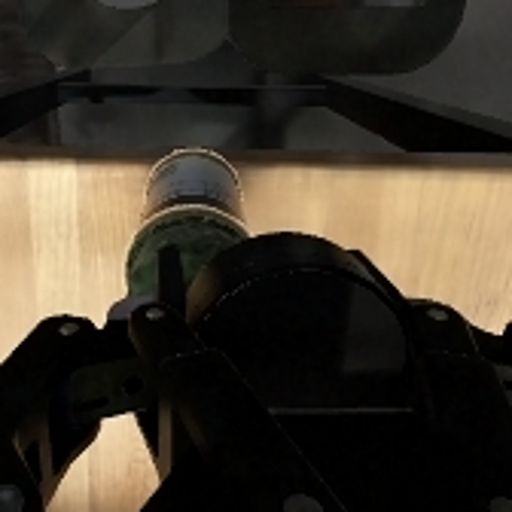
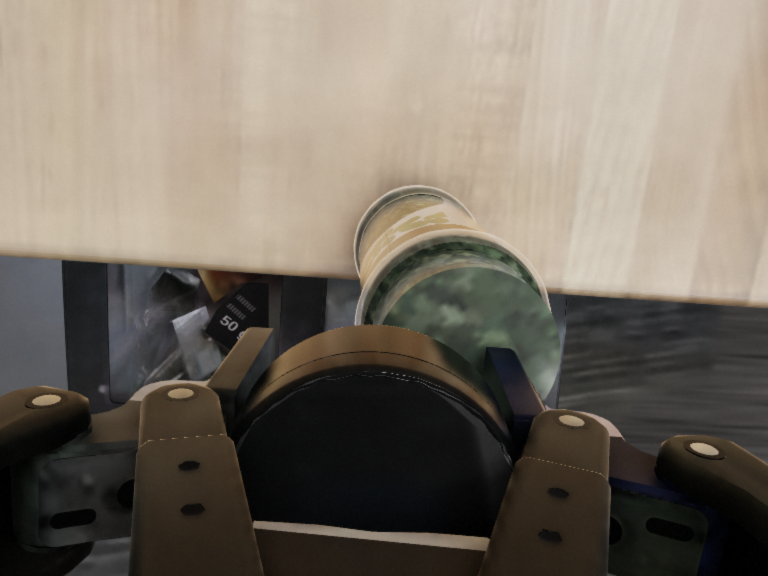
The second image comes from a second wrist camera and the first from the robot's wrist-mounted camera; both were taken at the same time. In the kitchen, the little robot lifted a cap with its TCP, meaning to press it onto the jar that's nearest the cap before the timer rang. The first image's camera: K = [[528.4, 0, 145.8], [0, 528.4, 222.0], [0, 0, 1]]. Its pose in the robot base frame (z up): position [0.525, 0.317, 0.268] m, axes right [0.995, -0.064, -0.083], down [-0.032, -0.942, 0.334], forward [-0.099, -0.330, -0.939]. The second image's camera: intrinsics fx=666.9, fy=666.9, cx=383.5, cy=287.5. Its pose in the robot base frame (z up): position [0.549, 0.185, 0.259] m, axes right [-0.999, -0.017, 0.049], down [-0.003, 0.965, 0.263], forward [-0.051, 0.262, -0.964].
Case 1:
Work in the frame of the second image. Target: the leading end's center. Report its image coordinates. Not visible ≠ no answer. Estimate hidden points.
(371, 452)
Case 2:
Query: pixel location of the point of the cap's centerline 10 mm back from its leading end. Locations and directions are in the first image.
(287, 345)
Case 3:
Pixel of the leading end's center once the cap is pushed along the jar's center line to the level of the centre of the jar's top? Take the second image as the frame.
(368, 392)
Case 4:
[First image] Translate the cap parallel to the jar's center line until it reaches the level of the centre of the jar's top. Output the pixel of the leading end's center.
(265, 278)
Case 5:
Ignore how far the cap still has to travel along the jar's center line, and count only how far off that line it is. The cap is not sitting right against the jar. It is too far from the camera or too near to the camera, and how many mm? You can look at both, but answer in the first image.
Too near to the camera, by 5.8 mm.
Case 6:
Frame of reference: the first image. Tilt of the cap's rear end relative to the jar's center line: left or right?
right
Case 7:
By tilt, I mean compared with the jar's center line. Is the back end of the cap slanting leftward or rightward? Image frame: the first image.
It slants rightward.
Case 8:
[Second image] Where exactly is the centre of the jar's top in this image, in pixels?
(467, 357)
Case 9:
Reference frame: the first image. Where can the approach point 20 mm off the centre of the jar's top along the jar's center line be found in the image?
(192, 338)
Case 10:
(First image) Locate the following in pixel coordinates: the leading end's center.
(278, 323)
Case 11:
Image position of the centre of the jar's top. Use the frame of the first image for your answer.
(192, 303)
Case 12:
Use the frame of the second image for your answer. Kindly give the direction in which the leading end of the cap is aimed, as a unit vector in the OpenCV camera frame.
[0.01, -0.26, 0.96]
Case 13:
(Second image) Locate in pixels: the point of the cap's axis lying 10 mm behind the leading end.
(370, 481)
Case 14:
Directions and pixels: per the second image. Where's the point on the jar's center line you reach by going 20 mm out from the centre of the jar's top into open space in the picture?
(485, 395)
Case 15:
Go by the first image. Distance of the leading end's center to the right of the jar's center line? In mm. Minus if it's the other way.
22.7
